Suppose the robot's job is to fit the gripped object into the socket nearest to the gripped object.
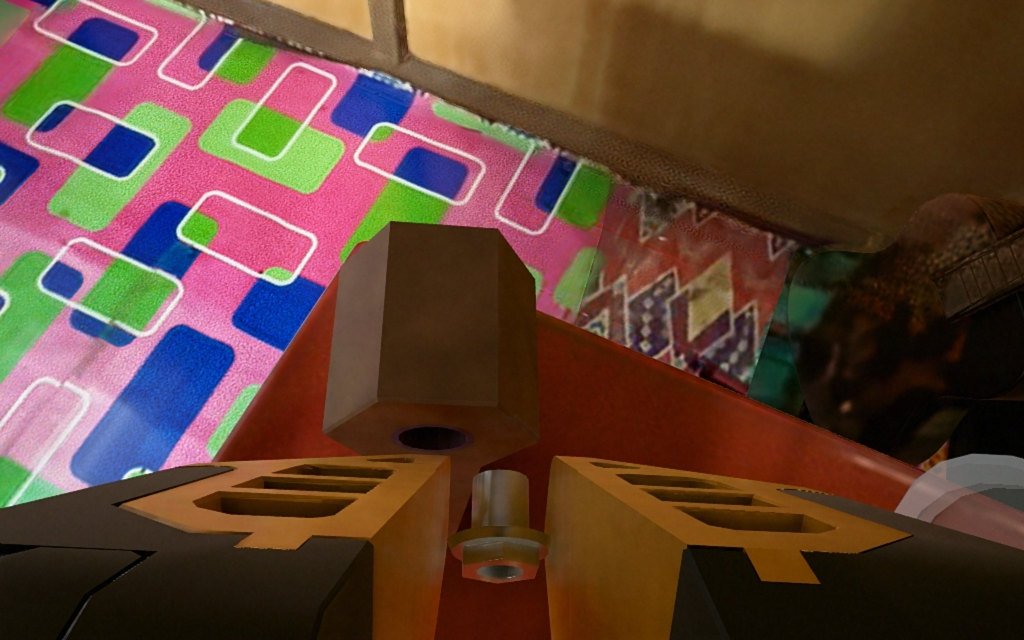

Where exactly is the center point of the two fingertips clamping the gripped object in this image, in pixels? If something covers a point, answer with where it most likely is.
(501, 505)

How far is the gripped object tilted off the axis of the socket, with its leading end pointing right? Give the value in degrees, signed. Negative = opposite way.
0.7

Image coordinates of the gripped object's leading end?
(500, 480)

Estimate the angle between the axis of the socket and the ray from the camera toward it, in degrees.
70.5

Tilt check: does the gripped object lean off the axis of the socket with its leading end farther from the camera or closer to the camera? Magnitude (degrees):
5.1 degrees farther

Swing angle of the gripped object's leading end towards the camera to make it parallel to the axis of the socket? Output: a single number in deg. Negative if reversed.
5.1

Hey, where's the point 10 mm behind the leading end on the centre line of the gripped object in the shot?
(500, 550)

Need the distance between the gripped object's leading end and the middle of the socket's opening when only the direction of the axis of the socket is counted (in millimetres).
6.1

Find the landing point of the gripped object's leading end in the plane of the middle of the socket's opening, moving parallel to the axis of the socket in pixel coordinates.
(500, 439)
